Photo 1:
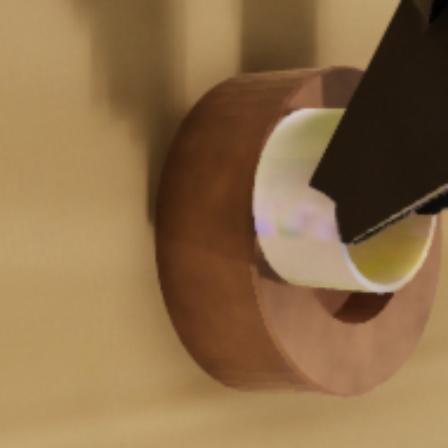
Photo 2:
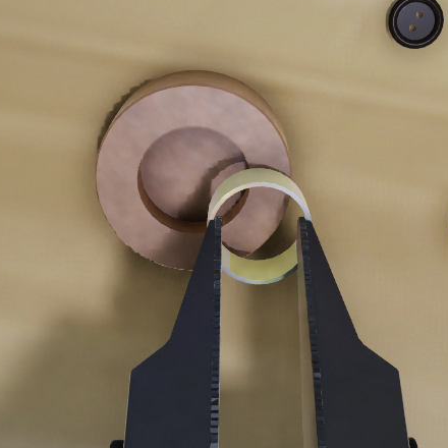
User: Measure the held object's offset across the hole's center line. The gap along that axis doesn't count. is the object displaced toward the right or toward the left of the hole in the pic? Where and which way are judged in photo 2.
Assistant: toward the right
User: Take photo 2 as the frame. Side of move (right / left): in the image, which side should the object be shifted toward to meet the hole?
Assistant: Left
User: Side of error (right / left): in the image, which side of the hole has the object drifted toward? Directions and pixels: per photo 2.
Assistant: Right
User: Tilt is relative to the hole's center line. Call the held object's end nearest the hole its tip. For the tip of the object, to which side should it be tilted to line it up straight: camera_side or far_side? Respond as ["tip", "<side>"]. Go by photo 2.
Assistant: ["tip", "camera_side"]
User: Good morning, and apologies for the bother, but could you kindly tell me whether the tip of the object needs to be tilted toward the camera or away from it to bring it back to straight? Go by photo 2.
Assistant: Toward
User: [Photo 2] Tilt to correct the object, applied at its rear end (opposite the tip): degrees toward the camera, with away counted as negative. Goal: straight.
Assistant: -4°
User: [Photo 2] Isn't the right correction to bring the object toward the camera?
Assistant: Yes
